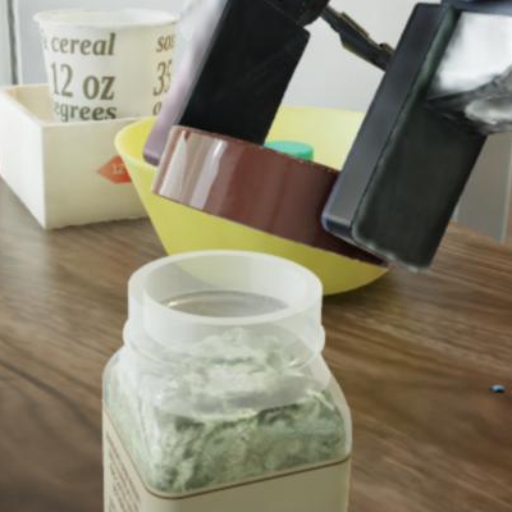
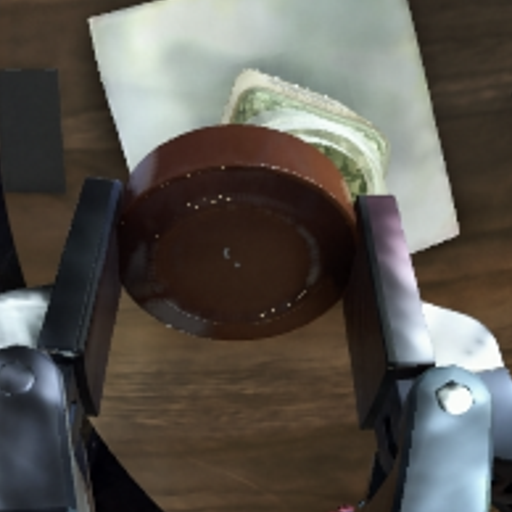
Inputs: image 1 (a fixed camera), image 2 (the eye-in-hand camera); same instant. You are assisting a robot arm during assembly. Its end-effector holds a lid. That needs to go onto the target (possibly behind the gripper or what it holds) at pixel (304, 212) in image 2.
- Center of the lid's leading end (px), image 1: [271, 229]
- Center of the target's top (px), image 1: [224, 283]
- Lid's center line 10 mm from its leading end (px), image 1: [288, 175]
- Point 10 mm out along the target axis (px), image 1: [226, 234]
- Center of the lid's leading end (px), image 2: [236, 221]
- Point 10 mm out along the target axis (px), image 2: [310, 226]
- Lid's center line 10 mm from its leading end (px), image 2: [237, 256]
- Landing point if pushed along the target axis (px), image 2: [235, 200]
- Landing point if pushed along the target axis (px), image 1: [268, 311]
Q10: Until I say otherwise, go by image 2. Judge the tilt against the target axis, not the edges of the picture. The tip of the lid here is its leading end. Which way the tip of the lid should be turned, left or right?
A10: It should be turned to the left.
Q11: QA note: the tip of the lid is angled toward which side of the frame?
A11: Right
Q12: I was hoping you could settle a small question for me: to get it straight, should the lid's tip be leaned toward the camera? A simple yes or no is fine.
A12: No
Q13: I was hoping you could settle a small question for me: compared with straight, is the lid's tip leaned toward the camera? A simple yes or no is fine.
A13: Yes
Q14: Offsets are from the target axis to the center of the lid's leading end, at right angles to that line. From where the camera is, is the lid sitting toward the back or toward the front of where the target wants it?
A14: front
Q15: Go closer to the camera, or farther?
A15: Farther.
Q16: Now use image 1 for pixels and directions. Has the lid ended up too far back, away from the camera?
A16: No
